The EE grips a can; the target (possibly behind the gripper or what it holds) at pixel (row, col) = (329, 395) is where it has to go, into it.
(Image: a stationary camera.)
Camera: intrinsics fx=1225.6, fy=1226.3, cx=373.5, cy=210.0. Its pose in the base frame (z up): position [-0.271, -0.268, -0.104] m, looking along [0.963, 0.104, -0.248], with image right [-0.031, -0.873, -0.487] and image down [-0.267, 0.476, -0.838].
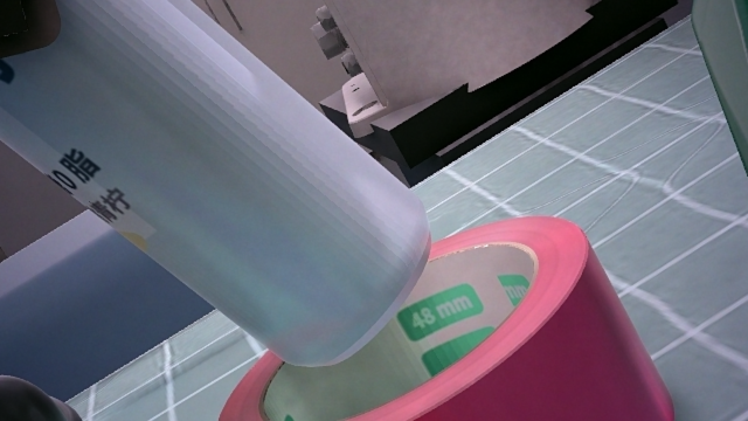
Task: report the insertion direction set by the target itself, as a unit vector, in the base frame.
[0.00, 0.00, -1.00]

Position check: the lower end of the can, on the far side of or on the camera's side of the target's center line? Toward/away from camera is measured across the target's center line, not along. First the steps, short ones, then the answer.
Lower end at (373, 296), target at (395, 329)
Gap along the axis ≈ 7.7 mm
Pushed straight in, it lands at (388, 322)
Its miss has a component of 10.6 px away from the camera
Scale that way ≈ 1.37 px/mm
Offset = 10.6 / 1.37 = 7.7 mm
Answer: far side

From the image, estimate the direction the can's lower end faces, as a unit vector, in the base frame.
[0.07, -0.32, -0.95]

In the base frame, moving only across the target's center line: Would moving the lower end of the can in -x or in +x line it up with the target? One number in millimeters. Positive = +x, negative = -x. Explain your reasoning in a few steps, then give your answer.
Move right ≈ 0.6 mm, along [0.14, -0.99, 0.00]
Move away from the camera ≈ -7.7 mm, along [0.99, 0.14, 0.00]
x: 0.6 × 0.14 + -7.7 × 0.99 = -7.5 mm
Answer: -7.5

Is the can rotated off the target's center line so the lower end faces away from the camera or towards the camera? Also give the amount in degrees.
away, 1°

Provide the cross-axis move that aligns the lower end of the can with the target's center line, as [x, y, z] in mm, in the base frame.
[-7.5, -1.7, 0.0]

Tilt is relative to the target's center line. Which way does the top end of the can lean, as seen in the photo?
Left

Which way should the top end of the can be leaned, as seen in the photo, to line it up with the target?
Right

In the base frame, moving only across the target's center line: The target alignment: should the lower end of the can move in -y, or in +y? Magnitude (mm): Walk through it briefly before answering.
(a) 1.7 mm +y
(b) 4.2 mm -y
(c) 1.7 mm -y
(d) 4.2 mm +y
Move right ≈ 0.6 mm, along [0.14, -0.99, 0.00]
Move away from the camera ≈ -7.7 mm, along [0.99, 0.14, 0.00]
y: 0.6 × -0.99 + -7.7 × 0.14 = -1.7 mm
Answer: c
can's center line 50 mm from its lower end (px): (216, 167)
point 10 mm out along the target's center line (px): (375, 295)
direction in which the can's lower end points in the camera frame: [0.74, 0.62, 0.27]
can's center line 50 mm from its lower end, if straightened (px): (269, 122)
